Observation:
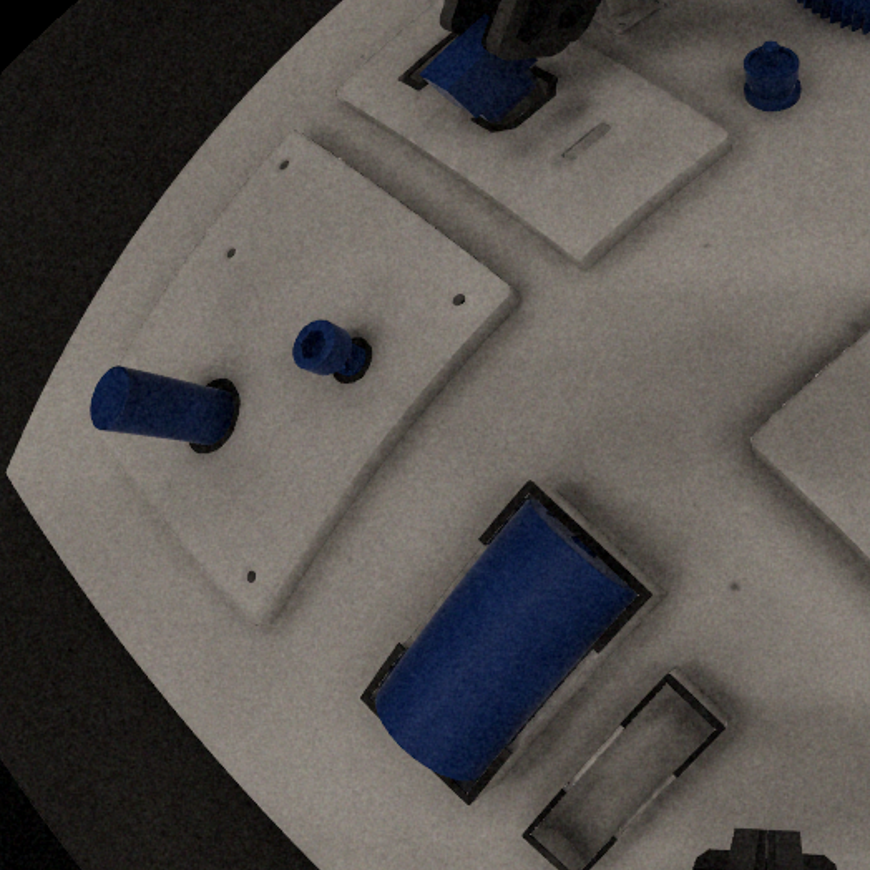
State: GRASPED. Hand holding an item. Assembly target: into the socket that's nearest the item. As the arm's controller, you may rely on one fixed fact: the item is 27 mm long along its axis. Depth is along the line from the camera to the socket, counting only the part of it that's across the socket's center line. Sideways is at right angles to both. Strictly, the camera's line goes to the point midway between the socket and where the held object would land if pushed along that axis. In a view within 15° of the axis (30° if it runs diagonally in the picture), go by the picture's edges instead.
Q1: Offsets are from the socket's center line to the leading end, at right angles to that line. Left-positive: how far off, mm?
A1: 1 mm
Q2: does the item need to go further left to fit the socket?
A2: no
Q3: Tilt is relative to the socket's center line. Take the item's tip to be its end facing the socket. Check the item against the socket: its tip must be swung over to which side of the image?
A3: Left
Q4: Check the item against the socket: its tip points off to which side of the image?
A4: Right
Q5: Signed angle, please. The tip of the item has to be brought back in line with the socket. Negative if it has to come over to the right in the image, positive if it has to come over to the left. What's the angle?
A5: 6°
